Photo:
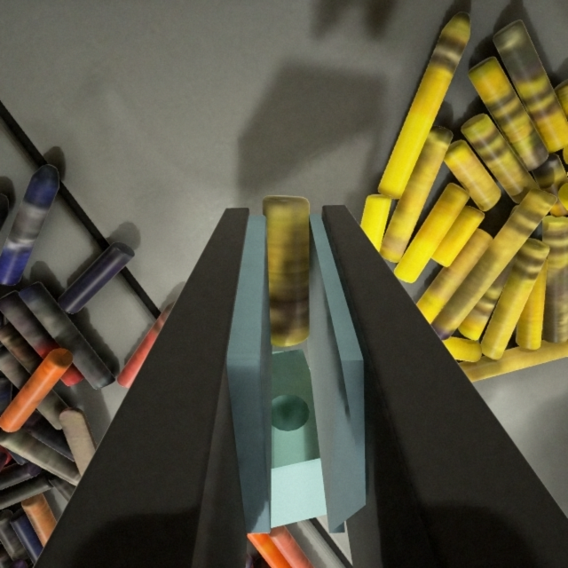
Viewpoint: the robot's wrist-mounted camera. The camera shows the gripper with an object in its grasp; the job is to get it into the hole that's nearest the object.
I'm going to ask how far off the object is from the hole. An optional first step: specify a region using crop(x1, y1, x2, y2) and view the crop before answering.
crop(120, 160, 420, 460)
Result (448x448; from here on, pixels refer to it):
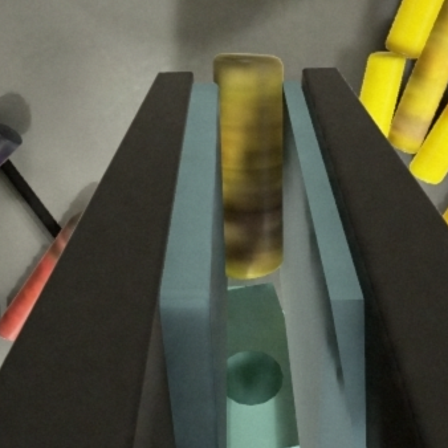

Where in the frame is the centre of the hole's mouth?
(251, 376)

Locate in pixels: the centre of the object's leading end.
(252, 272)

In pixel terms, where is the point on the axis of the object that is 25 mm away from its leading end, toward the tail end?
(249, 74)

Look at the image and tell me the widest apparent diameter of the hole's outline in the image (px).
64 px

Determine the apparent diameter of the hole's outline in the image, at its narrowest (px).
55 px

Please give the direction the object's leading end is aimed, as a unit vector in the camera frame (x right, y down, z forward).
[0.02, 0.96, 0.27]

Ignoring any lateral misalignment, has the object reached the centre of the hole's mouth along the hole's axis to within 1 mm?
no

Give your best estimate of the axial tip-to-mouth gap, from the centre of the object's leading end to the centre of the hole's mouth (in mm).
22.6 mm

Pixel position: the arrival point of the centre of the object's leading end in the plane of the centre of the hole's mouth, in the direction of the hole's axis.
(252, 378)

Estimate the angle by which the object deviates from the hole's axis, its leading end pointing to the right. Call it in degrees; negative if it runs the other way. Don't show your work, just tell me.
+1

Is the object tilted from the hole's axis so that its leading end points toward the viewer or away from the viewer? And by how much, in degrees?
toward, 21 degrees

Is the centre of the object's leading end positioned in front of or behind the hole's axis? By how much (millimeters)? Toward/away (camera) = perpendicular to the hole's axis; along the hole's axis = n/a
in front, 0.2 mm

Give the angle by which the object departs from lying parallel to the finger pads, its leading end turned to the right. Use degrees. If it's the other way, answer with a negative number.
0
